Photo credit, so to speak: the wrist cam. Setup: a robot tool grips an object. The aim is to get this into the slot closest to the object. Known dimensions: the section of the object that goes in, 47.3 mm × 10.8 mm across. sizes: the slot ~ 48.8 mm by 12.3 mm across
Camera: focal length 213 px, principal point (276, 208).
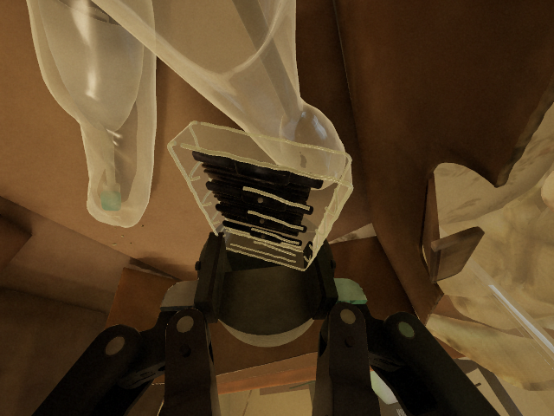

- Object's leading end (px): (266, 251)
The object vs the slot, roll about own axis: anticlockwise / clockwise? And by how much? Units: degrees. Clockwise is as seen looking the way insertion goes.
22° clockwise
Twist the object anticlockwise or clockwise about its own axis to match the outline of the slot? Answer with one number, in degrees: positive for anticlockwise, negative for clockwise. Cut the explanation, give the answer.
+22
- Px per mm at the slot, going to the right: 1.7
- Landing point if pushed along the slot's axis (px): (266, 257)
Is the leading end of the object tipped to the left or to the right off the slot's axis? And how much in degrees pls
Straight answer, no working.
0°
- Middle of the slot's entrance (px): (266, 257)
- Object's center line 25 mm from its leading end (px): (265, 233)
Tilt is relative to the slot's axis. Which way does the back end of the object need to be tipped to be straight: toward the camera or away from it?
The back end needs to be tipped away from the camera.
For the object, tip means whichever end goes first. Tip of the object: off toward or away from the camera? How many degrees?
Away, 10°
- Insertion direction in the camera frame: [0.00, 0.64, 0.77]
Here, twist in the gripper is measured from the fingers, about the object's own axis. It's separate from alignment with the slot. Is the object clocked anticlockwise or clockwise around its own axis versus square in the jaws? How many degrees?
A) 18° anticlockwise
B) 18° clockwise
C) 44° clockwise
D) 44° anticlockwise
B
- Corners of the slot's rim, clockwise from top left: (224, 252), (305, 244), (309, 263), (223, 272)
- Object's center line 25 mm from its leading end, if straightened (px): (264, 225)
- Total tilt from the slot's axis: 10°
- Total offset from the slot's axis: 0.3 mm
